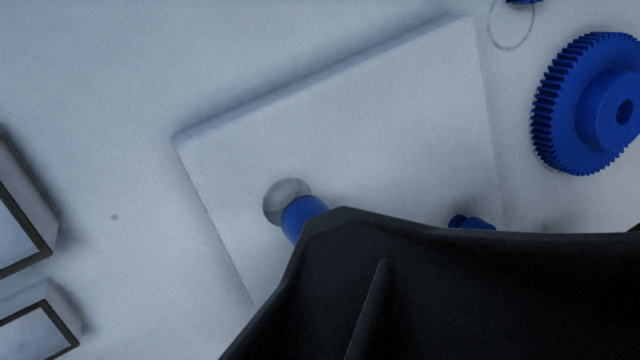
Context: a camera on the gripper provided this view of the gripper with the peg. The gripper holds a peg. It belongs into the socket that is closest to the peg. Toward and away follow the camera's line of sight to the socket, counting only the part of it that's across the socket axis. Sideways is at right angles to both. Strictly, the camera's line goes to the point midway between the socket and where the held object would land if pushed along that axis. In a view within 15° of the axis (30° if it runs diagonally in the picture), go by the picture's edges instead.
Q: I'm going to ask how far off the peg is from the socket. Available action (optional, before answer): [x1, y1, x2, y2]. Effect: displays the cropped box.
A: [230, 150, 360, 280]
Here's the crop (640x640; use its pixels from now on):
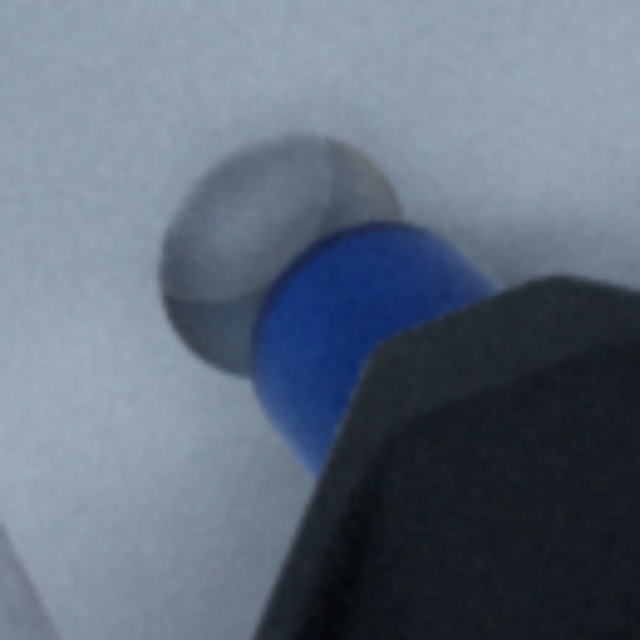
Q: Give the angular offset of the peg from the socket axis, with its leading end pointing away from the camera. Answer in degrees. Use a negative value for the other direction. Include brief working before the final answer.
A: Leading end at (369, 339)
10 mm back along its center line: (426, 401)
If it were straight, that would be at (432, 406)
The difference has a component of 7.7 px closer to the camera
At about 14.04 px/mm, that's 7.7 / 14.04 = 0.5 mm
Its tail end leans asin(0.5 / 10) = 3° that way, so its leading end points farther from the camera
=> 3
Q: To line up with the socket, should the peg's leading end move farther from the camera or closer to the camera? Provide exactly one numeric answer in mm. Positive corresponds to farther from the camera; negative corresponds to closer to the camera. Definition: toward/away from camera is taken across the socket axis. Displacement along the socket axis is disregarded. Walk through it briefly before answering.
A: Leading end at (369, 339), socket at (286, 260)
Gap along the axis ≈ 8.2 mm
Pushed straight in, it lands at (322, 291)
Its miss has a component of 47.2 px farther from the camera
Scale that way ≈ 13.23 px/mm
Offset = 47.2 / 13.23 = 3.6 mm
=> -3.6
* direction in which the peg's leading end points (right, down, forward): [-0.37, -0.28, 0.89]
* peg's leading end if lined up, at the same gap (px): (332, 307)
